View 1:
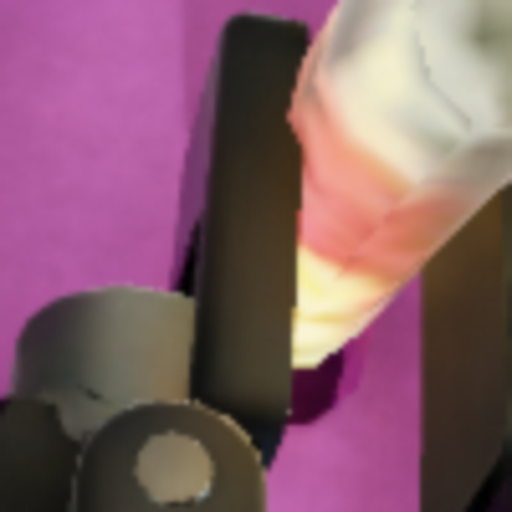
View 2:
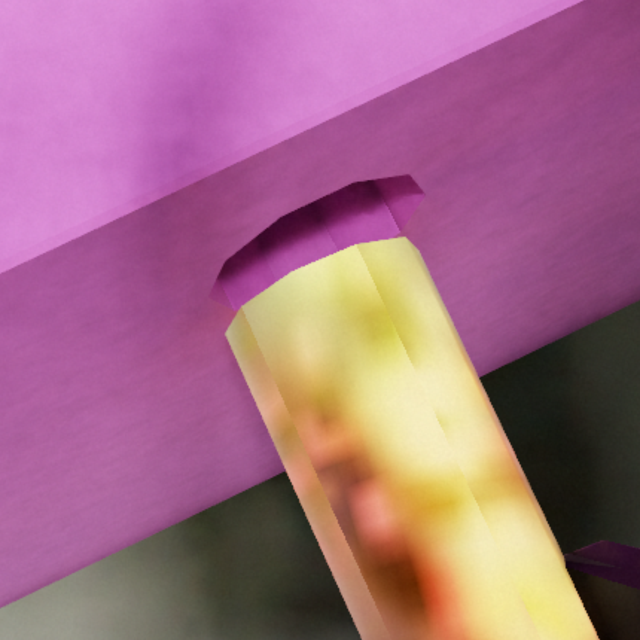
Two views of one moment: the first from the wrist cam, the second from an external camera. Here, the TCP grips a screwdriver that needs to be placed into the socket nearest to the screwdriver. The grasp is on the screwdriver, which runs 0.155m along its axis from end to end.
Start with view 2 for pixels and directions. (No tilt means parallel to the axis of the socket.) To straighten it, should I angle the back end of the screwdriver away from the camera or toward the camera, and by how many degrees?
Toward the camera, 2 degrees
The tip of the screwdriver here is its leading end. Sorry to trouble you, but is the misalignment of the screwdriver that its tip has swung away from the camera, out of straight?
No
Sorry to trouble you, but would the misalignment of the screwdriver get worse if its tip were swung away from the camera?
No
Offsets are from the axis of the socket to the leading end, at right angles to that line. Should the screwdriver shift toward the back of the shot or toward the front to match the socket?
Toward the front
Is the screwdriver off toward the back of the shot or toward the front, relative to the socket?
Toward the back
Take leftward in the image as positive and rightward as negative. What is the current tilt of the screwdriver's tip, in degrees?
-3°
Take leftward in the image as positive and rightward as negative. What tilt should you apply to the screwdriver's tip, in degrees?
3°
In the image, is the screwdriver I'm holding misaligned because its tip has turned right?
Yes
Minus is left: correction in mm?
1 mm
